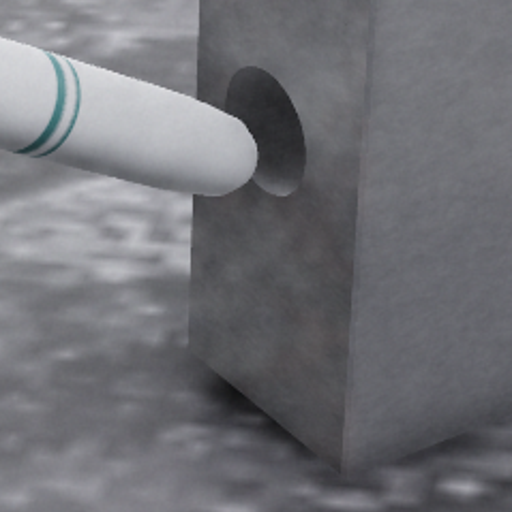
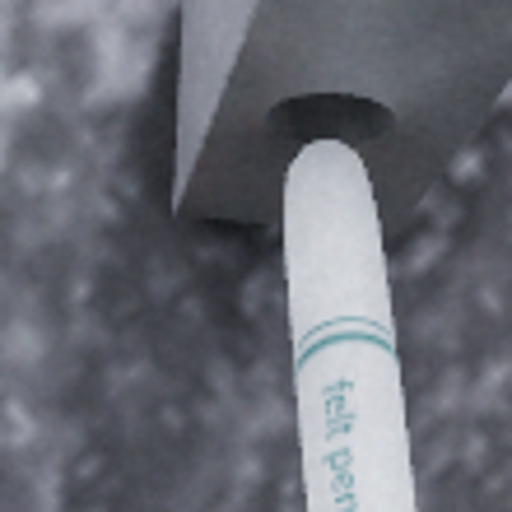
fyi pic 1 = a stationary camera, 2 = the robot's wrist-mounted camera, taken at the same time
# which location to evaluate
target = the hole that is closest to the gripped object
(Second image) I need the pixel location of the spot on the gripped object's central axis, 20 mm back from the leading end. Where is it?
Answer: (338, 287)

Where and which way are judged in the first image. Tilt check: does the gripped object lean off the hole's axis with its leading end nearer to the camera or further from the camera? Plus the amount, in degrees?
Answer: 20° further

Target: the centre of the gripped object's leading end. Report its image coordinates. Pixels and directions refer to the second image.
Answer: (323, 158)

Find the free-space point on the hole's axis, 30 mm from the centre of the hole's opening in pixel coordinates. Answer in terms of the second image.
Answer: (315, 393)

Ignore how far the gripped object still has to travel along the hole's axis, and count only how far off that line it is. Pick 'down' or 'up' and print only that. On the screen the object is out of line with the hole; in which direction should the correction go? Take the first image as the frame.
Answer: up

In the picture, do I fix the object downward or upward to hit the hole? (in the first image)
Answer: Fix it upward in the picture.

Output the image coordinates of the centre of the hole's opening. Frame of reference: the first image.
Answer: (265, 131)

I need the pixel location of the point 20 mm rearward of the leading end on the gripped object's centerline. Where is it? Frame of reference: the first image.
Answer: (110, 123)

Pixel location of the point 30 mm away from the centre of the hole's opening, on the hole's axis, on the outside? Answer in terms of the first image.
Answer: (30, 208)

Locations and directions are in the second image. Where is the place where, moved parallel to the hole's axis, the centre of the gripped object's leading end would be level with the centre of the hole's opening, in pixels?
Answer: (325, 129)

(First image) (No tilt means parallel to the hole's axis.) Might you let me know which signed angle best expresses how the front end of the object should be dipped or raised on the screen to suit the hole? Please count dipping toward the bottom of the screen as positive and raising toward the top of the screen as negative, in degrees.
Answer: -24°

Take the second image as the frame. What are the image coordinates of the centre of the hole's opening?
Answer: (329, 119)

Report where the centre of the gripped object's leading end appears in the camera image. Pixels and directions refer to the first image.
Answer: (239, 161)

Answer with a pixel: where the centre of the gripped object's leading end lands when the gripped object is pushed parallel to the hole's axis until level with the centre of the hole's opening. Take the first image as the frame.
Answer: (264, 153)

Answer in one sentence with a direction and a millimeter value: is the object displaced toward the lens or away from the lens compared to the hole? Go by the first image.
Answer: It is displaced 1.6 mm away from the lens.

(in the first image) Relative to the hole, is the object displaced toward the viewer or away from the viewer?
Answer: Away from the viewer

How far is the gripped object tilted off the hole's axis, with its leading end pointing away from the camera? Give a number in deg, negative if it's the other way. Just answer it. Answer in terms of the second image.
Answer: 30
